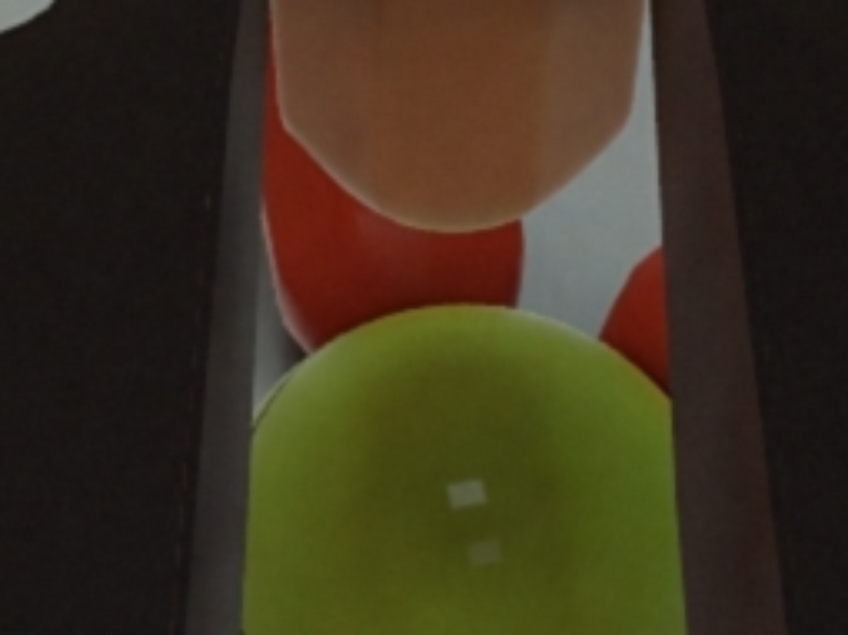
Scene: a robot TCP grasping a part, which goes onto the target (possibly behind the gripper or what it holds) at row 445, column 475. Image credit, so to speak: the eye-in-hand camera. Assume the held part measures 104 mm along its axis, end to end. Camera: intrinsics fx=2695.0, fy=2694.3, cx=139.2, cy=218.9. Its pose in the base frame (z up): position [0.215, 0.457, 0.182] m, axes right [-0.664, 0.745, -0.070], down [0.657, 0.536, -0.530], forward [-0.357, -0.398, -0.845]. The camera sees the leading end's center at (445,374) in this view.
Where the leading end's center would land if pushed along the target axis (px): (444,392)
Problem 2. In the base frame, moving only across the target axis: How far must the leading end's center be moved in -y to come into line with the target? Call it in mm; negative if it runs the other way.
-4
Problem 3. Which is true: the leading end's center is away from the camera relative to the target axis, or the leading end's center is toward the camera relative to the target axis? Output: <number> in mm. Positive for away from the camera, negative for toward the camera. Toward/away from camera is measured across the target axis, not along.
4
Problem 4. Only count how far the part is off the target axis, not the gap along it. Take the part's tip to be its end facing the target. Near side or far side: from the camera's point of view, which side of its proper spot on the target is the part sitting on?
Far side
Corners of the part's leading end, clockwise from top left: (206,371), (444,173), (688,376), (446,594)
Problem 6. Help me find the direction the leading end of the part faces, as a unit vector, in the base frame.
[-0.01, 0.01, -1.00]
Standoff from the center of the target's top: 2 mm
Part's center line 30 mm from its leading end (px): (452,94)
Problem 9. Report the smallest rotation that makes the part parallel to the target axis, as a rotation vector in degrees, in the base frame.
[-1, -1, 0]
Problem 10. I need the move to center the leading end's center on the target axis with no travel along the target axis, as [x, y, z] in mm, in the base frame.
[1.7, 3.7, 0.0]
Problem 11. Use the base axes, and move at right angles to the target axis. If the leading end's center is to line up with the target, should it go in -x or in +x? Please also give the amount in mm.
+x, 2 mm
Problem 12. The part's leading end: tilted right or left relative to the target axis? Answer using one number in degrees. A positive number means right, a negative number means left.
0.8
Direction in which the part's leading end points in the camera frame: [0.08, 0.53, 0.84]
